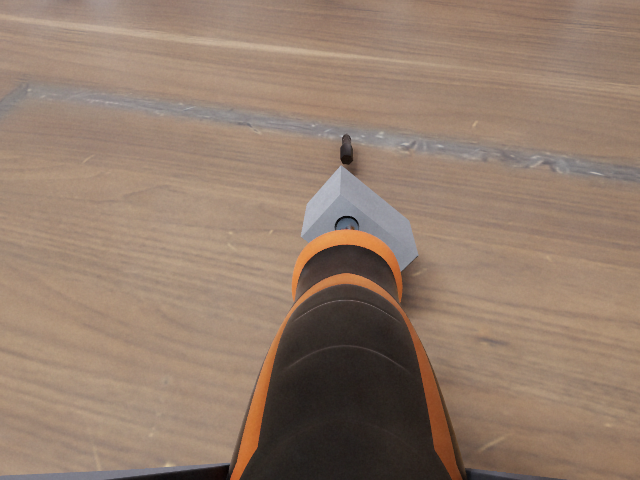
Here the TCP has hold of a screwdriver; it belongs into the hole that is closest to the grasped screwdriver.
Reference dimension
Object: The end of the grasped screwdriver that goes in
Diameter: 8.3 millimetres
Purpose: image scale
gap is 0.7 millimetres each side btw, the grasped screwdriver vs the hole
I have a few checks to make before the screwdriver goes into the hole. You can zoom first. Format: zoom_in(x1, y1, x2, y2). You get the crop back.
zoom_in(300, 180, 400, 280)
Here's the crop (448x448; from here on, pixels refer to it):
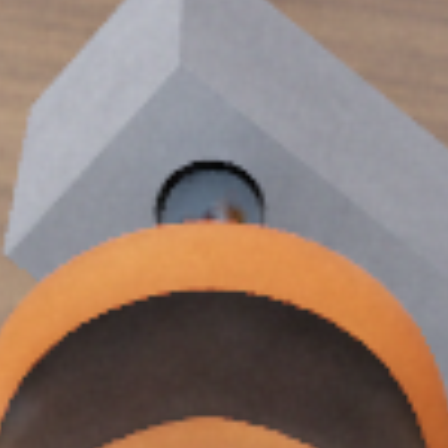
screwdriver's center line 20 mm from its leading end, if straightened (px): (211, 317)
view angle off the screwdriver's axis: 18 deg

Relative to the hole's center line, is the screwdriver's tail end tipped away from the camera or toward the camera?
toward

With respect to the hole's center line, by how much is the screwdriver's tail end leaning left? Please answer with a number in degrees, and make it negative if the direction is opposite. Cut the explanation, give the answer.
0
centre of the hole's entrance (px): (210, 211)
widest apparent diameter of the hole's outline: 112 px
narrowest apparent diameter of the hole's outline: 102 px
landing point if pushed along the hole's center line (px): (211, 209)
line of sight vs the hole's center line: 24 deg
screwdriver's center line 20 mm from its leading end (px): (211, 294)
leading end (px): (211, 214)
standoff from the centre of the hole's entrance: 1.1 mm
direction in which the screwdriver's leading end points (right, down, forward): [0.05, -0.33, 0.94]
